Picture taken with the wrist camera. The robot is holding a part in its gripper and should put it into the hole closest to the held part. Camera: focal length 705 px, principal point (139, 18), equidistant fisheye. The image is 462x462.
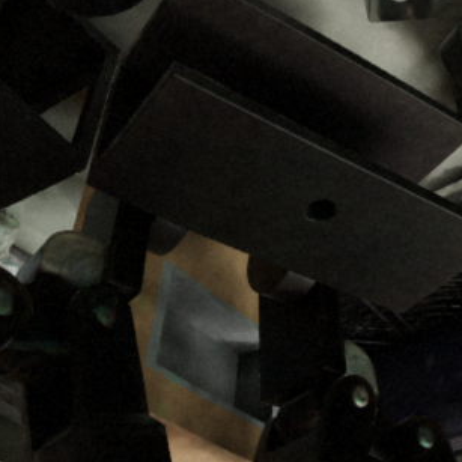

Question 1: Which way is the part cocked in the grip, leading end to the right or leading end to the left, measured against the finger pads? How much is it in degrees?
1 degree right
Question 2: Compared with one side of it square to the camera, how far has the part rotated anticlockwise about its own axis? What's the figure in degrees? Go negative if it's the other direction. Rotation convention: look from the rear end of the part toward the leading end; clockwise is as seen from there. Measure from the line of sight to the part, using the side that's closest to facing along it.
+35
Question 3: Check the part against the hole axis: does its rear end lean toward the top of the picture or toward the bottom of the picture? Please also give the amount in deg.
12 degrees up
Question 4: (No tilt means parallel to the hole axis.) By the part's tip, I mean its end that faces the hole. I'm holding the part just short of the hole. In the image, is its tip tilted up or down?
Down
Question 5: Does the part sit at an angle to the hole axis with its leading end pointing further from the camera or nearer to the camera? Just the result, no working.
Further
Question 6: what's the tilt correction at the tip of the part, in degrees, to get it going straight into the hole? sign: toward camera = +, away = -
+14°
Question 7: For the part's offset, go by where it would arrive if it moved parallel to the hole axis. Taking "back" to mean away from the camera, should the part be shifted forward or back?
back
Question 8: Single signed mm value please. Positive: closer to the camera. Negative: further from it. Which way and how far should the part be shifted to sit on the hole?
-8.3
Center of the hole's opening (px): (223, 353)
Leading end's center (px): (200, 253)
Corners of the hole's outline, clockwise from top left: (171, 269), (276, 343), (271, 428), (156, 363)
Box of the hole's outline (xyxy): [156, 269, 276, 428]
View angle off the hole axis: 55 degrees
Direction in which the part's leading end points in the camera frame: [-0.47, 0.67, 0.57]
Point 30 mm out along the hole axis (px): (328, 319)
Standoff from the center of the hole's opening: 9.0 mm
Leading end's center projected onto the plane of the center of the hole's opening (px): (171, 265)
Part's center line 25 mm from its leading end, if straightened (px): (289, 216)
